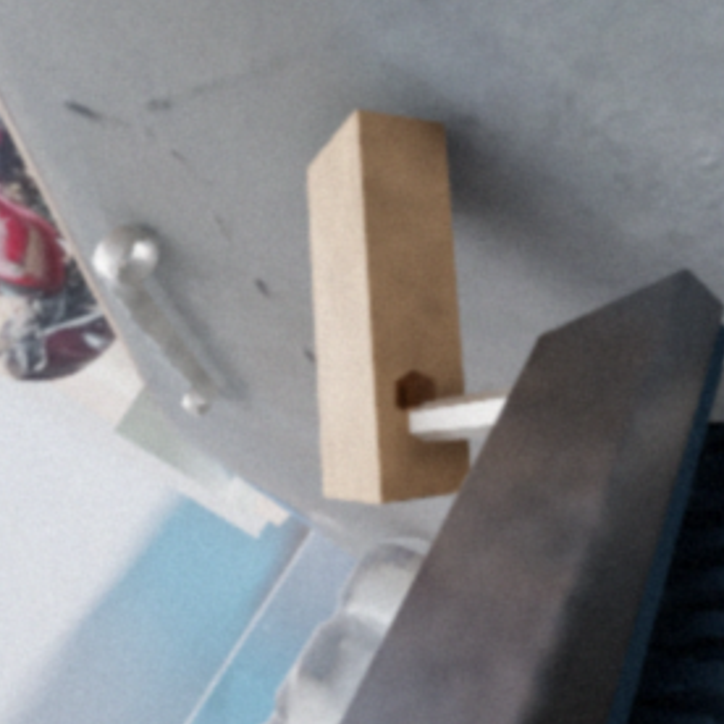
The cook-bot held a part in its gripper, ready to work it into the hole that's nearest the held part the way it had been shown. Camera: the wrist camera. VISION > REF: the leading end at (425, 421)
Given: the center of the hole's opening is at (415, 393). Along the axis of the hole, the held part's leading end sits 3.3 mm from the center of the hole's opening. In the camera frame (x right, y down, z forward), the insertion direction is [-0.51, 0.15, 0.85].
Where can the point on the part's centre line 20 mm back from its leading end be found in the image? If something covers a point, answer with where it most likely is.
(475, 414)
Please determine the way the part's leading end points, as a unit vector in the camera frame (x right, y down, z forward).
[-0.50, 0.17, 0.85]
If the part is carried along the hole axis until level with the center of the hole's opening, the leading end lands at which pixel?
(417, 422)
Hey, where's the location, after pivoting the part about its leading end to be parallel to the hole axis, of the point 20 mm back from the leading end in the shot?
(476, 416)
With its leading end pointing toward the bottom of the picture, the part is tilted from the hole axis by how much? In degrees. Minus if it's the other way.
1
